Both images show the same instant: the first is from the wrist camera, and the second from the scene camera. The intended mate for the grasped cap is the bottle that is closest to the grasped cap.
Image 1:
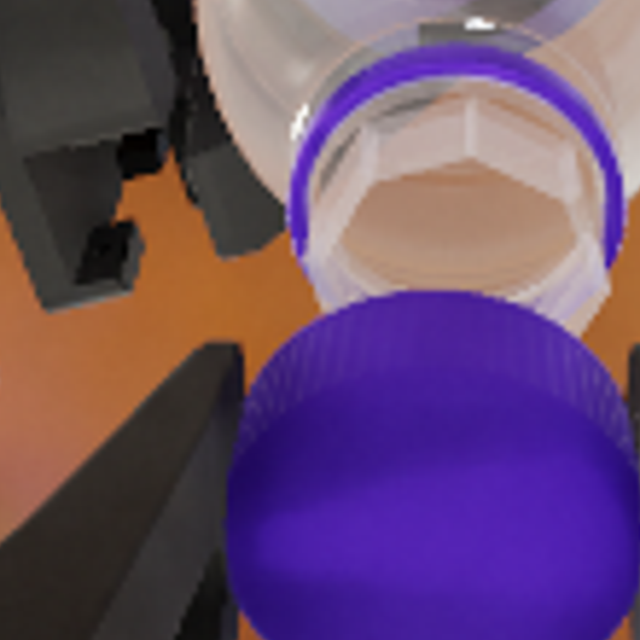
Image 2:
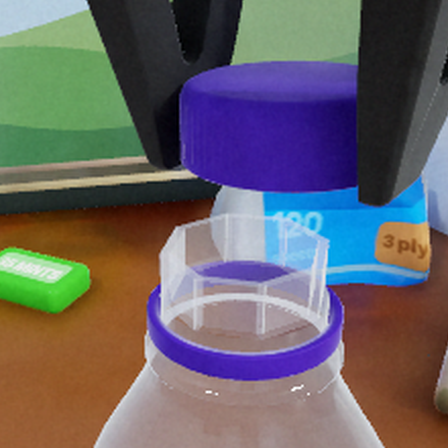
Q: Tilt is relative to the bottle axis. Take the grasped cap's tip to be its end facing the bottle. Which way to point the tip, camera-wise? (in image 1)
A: Away from the camera.
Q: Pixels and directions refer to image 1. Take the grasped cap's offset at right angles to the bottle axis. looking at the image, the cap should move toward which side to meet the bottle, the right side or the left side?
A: the right side
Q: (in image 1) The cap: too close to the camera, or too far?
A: Too far
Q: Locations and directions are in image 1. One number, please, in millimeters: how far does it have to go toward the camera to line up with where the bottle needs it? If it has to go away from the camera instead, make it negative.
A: +8.0 mm
